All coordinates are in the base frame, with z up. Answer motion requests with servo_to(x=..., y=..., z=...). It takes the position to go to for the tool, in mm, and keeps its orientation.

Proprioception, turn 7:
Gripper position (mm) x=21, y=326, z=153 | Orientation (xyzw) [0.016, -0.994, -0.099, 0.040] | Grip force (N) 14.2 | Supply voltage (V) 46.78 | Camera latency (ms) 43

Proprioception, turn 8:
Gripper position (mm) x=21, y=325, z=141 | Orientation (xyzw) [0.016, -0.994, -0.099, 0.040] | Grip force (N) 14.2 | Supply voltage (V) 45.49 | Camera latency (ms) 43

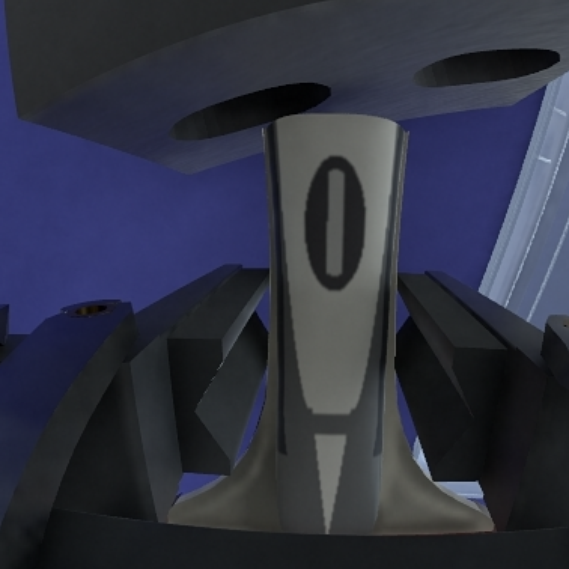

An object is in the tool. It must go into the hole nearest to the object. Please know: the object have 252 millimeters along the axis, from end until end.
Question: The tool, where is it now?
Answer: x=21, y=325, z=141
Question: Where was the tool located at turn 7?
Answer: x=21, y=326, z=153
